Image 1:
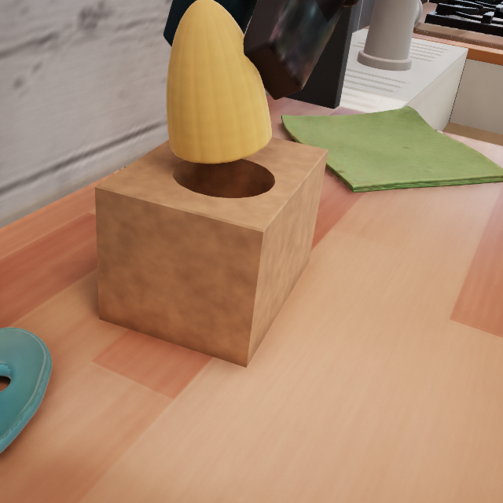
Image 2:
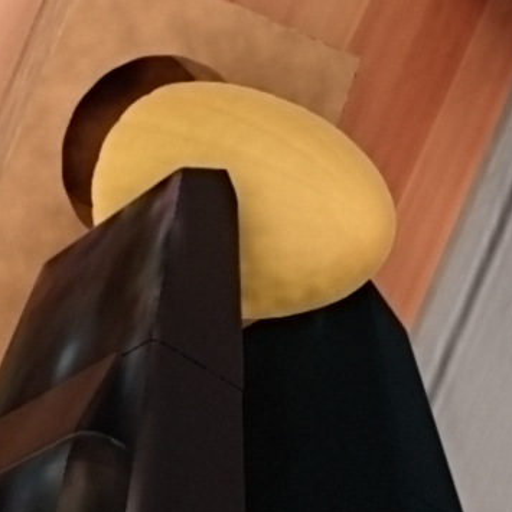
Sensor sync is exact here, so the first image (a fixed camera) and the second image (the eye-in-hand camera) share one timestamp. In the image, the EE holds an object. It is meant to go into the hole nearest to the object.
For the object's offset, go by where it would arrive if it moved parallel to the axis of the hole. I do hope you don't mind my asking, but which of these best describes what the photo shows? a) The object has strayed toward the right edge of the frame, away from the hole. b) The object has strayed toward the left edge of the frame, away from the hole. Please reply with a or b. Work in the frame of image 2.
a

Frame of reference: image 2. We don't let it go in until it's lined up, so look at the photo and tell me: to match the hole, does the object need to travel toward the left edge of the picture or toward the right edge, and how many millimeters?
Toward the left edge, 2 mm

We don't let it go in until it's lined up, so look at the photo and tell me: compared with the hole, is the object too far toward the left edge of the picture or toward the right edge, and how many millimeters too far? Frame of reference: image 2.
Toward the right edge, 2 mm

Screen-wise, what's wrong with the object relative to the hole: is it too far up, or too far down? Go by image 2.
It's too far down on the screen.

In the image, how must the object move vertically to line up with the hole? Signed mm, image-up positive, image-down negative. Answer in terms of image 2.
+3 mm

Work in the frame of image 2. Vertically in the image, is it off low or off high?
Low

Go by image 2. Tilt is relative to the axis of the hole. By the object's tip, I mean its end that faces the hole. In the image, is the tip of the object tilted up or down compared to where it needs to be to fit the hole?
down

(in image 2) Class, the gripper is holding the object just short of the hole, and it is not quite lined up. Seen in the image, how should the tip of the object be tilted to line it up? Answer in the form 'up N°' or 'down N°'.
up 7°

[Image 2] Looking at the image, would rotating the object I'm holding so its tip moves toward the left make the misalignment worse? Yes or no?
Yes
